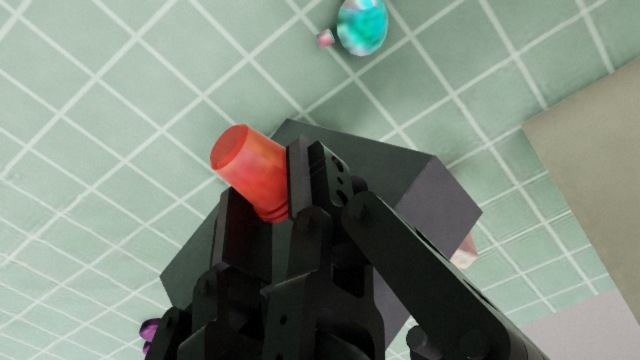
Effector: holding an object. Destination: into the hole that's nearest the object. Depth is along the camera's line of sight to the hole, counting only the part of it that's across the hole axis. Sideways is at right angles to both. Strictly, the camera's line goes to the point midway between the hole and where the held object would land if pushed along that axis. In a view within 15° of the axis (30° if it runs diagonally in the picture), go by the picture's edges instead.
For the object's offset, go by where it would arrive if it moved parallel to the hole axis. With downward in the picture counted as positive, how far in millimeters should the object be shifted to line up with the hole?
-8.6 mm
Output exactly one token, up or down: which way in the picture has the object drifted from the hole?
down
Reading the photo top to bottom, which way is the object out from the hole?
Toward the bottom
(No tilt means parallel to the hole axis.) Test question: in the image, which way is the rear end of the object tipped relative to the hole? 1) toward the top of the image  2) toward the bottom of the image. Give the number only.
2
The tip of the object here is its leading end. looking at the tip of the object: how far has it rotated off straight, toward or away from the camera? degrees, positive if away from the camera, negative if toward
+4°
